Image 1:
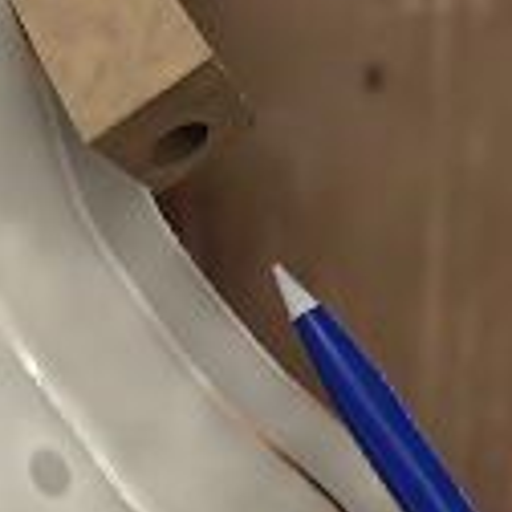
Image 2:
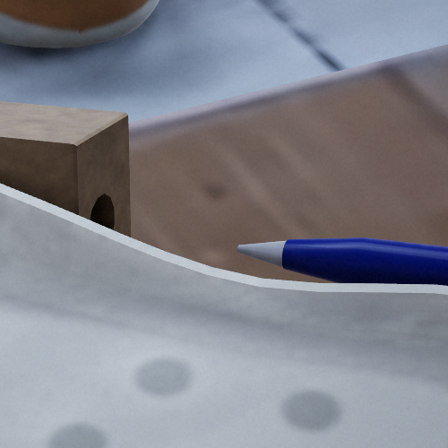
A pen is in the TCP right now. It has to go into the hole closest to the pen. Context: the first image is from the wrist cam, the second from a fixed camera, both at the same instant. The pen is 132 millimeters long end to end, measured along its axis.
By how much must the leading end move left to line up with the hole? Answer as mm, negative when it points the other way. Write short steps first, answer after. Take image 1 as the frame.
Leading end at [275, 266], hole at [178, 144]
Gap along the axis ≈ 22.6 mm
Pushed straight in, it lands at [195, 140]
Its miss has a component of 16.8 px right
Scale that way ≈ 6.82 px/mm
Offset = 16.8 / 6.82 = 2.5 mm
Answer: +2.5
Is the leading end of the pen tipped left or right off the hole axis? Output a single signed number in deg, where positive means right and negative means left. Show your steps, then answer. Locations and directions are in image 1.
Leading end at [275, 266]
30 mm back along its center line: [397, 451]
If it were straight, that would be at [397, 451]
The difference has a component of 0.1 px left
At about 7.65 px/mm, that's 0.1 / 7.65 = 0.0 mm
Its rear end leans asin(0.0 / 30) = 0° that way
Answer: 0
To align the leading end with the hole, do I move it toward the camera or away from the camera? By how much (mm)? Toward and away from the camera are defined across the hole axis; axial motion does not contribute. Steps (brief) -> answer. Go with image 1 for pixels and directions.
Image 1: leading end at [275, 266], hole at [178, 144]
Image 2: leading end at [238, 248], hole at [101, 224]
Let g be the gap along the axis, d the offset away from image 1's camera, and s the offset to the right in image 1
s ≈ 2.5 mm
In image 1 it looks 21.1 mm out along the axis: 0.9 g + 0.44 d - 0.01 s = 21.1
In image 2 it looks 1.2 mm across the axis (down is positive): 0.97 d - 0.25 s = 1.2
Solving: g = 22.6 mm, d = 1.9 mm
Answer: Toward, 1.9 mm
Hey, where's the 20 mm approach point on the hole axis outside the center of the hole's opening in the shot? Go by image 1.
[248, 257]
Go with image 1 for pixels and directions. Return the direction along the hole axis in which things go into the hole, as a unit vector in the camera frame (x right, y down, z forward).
[-0.54, -0.79, 0.30]
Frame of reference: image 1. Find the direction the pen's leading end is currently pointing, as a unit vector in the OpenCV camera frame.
[-0.54, -0.78, 0.31]
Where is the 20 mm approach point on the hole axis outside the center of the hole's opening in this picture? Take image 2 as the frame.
[217, 238]
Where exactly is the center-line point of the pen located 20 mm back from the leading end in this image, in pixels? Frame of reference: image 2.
[361, 263]
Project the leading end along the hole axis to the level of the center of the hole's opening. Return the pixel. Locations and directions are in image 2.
[107, 232]
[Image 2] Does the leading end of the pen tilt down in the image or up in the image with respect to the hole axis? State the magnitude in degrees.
0°
